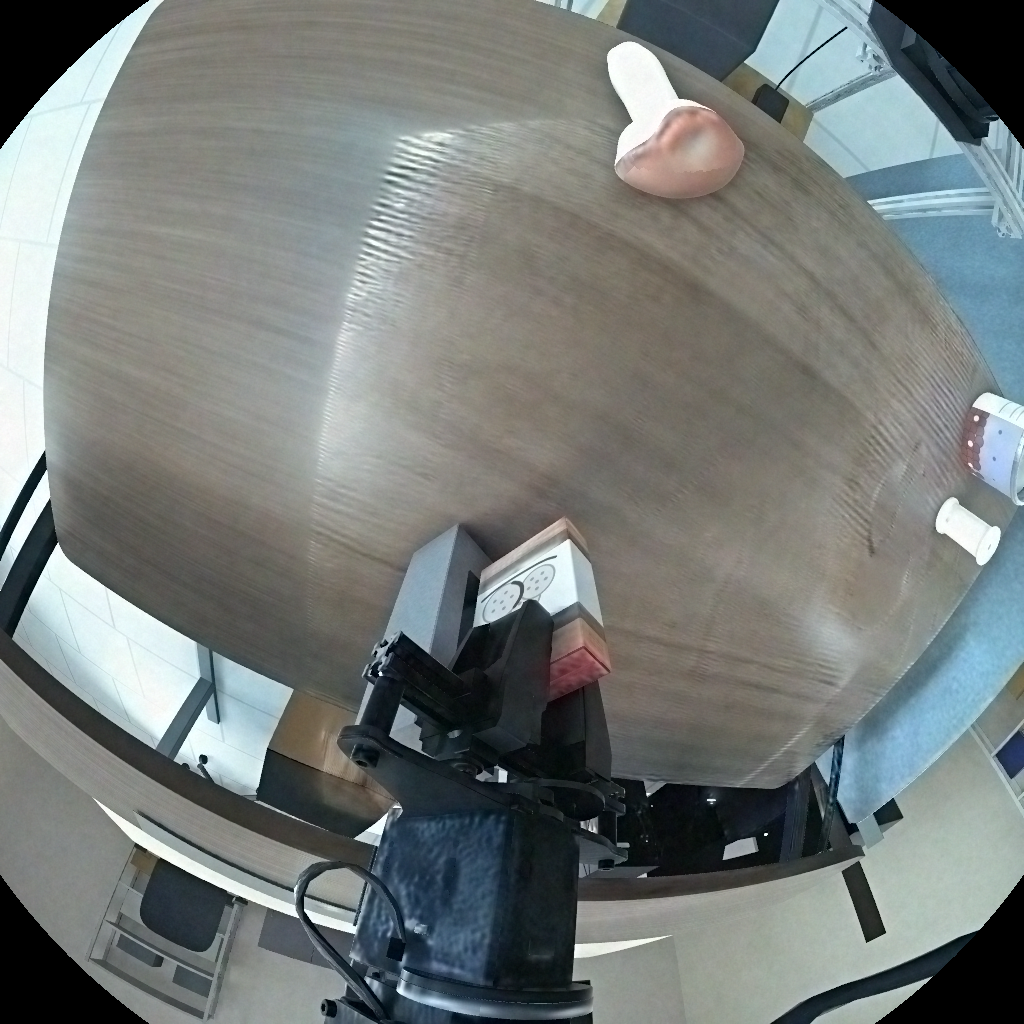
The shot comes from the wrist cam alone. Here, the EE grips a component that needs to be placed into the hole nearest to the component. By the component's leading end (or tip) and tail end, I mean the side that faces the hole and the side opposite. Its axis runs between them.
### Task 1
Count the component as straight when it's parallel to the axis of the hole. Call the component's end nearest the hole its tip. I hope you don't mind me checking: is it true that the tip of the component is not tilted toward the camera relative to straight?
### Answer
Yes
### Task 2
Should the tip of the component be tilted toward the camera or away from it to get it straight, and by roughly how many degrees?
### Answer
Toward the camera, 3.8°
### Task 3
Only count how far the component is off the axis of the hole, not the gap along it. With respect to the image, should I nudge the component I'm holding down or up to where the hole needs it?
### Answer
up
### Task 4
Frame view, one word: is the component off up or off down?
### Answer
down
